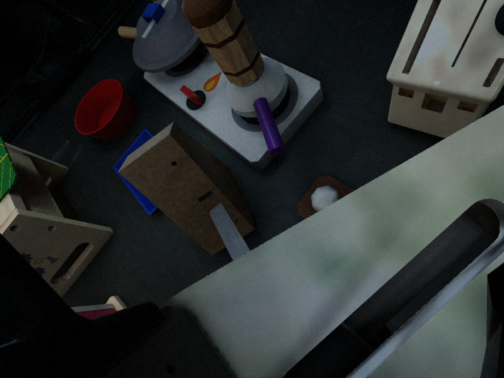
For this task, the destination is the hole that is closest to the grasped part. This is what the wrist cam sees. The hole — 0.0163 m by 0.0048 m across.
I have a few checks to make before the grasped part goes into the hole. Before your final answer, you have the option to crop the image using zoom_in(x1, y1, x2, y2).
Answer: zoom_in(170, 150, 280, 260)
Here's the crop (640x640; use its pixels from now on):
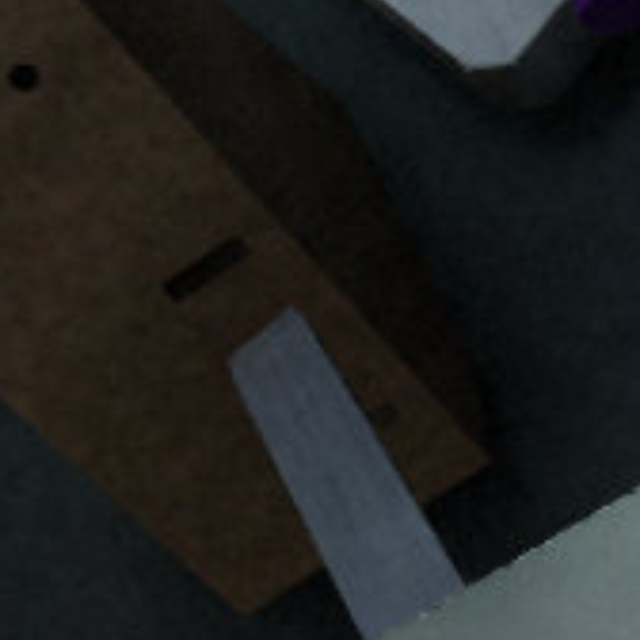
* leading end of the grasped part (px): (262, 333)
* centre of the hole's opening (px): (206, 269)
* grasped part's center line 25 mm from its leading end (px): (314, 427)
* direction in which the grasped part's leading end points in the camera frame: [-0.40, -0.46, 0.79]
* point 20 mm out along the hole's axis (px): (206, 336)
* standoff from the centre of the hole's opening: 32.3 mm
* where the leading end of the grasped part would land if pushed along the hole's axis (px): (255, 225)
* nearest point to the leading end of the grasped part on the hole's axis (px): (207, 381)
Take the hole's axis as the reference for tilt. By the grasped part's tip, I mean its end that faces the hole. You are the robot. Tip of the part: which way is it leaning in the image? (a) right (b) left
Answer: b
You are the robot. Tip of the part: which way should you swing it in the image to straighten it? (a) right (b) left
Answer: a
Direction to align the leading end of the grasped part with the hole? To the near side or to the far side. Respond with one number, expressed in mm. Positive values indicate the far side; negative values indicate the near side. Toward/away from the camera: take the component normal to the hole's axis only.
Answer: 8.4
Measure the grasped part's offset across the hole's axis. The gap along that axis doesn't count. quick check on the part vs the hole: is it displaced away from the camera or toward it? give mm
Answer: toward the camera, 8.4 mm
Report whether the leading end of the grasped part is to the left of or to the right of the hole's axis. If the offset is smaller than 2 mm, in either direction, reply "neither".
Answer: right
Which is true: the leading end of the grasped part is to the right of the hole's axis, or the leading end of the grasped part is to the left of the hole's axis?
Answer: right
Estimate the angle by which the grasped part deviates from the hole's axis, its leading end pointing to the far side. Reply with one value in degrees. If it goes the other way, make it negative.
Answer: 1
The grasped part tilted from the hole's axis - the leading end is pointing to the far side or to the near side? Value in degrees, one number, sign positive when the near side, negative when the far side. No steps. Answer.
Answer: -1
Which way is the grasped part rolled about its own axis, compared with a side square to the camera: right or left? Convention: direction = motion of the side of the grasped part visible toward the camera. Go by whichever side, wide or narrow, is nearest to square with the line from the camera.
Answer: left
